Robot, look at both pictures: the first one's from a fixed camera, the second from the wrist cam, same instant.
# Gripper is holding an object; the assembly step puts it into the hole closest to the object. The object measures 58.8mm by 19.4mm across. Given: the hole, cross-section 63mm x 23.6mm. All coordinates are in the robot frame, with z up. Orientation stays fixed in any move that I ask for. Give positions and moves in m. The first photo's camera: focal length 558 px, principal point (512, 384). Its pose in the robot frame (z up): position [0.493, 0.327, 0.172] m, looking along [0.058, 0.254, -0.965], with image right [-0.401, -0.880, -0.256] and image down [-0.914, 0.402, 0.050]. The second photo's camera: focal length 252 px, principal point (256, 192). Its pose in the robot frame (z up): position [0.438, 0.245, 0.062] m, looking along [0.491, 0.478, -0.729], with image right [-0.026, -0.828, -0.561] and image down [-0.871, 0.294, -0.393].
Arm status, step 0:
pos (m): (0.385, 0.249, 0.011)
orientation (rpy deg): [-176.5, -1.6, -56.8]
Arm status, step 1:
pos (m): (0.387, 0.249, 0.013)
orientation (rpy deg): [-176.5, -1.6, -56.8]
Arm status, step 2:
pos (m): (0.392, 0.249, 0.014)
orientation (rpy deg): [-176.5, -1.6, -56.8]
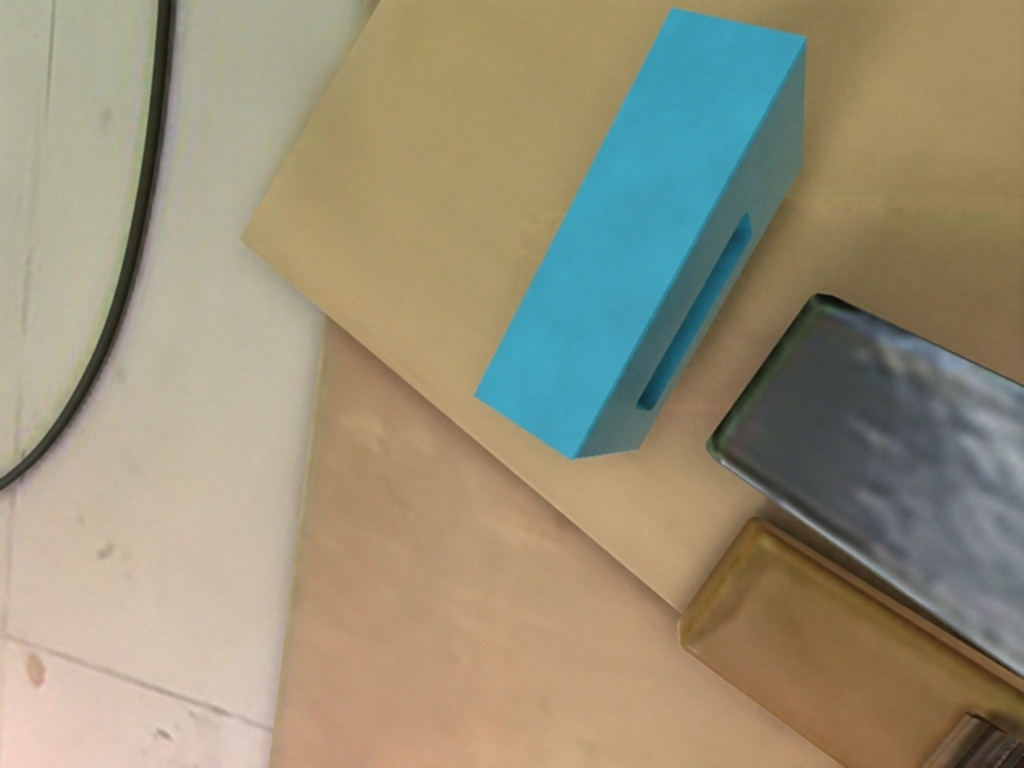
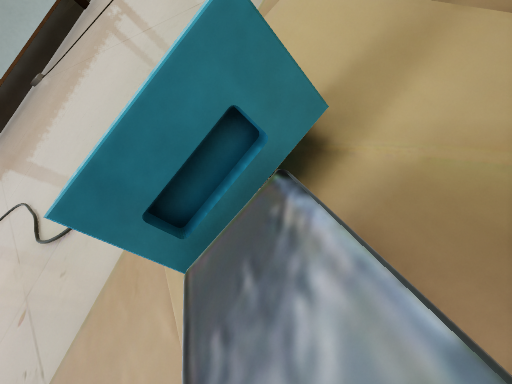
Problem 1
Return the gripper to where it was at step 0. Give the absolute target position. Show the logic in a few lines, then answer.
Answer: Now at (0.392, 0.249, 0.014)
Move by (-0.007, 0.000, -0.003)
x: 0.392 - 0.007 = 0.385
y: 0.249 + 0.000 = 0.249
z: 0.014 - 0.003 = 0.011
Final answer: (0.385, 0.249, 0.011)
